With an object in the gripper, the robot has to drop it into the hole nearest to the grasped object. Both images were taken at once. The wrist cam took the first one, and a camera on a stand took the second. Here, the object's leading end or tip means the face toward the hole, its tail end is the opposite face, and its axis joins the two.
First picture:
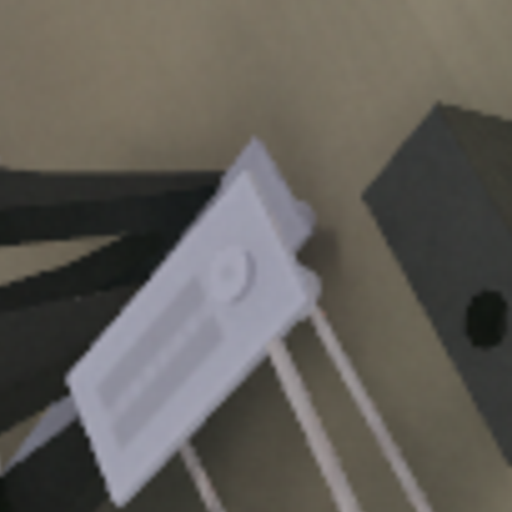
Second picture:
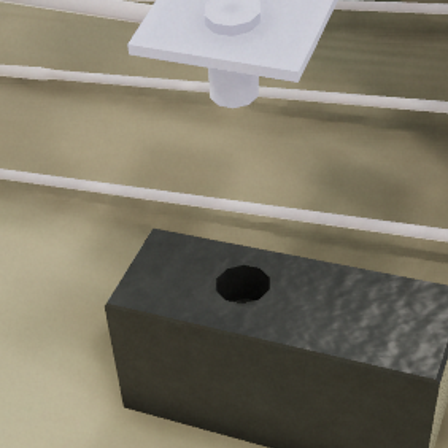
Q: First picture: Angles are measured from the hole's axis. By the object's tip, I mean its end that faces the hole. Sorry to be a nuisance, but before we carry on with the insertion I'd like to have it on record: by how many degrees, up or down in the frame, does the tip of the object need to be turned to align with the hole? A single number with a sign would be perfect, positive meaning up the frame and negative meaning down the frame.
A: +6°

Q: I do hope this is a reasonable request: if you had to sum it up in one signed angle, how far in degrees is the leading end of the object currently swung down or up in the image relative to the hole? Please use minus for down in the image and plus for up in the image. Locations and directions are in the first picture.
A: -6°

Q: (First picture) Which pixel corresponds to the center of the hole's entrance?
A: (486, 319)

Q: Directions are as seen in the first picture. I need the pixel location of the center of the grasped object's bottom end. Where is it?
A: (301, 293)

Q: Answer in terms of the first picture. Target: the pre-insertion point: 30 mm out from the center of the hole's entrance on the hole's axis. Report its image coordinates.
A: (320, 298)

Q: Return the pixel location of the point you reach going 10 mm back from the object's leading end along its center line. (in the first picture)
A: (240, 276)

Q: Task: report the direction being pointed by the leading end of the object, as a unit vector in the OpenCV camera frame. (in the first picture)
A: [0.67, 0.09, 0.73]

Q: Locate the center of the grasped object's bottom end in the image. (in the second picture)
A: (234, 92)

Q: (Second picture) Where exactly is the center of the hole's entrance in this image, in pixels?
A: (242, 284)

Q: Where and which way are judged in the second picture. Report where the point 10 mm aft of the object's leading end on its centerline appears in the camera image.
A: (232, 22)

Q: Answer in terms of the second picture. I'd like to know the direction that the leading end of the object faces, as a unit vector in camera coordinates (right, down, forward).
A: [0.13, 0.60, 0.79]

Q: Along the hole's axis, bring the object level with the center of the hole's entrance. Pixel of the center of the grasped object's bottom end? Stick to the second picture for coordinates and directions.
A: (243, 285)

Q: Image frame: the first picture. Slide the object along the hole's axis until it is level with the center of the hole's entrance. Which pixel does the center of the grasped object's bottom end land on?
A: (487, 317)

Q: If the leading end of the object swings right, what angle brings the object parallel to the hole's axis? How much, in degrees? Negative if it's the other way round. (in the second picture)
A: 1

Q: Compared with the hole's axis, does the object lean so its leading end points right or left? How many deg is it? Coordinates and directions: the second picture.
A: Left, 1 deg
